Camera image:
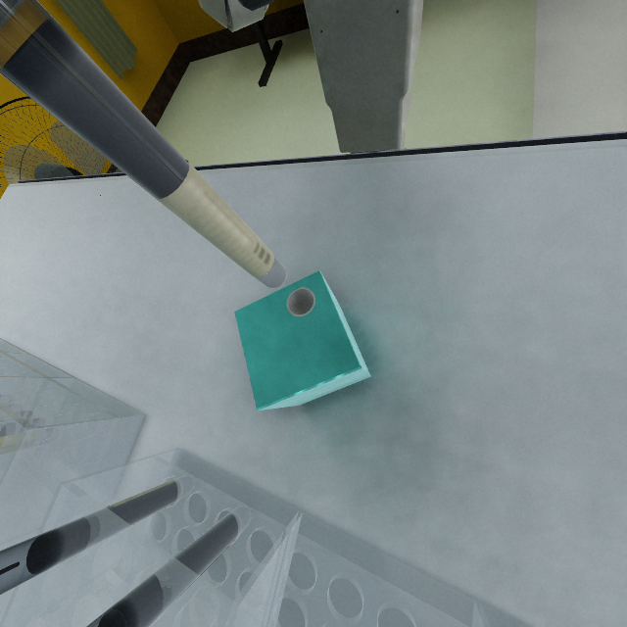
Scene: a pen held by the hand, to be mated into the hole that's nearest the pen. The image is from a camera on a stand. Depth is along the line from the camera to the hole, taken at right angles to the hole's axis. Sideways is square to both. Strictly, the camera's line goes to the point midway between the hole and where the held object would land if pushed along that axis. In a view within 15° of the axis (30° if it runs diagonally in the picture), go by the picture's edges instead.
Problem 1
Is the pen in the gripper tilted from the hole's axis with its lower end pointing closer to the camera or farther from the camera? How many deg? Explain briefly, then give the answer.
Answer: If it were straight, the pen would be seen about 37° from end-on
It's seen about 41° from end-on
Its tail end leans 41 - 37 = 4° farther from the camera, so its lower end points closer to the camera
Answer: 4° closer
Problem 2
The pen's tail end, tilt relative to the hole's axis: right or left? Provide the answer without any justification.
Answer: left
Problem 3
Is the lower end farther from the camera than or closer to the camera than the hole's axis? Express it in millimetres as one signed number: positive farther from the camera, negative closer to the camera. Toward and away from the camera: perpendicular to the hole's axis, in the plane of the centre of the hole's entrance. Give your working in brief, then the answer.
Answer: Lower end at (277, 278), hole at (300, 301)
Gap along the axis ≈ 11.9 mm
Pushed straight in, it lands at (290, 291)
Its miss has a component of 14.6 px farther from the camera
Scale that way ≈ 2.17 px/mm
Offset = 14.6 / 2.17 = 6.7 mm
Answer: 6.7
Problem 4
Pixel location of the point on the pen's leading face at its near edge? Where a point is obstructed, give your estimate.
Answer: (284, 285)
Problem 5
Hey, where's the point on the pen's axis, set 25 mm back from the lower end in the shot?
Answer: (231, 235)
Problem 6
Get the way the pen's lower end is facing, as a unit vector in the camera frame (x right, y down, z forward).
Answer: [0.36, 0.33, 0.87]
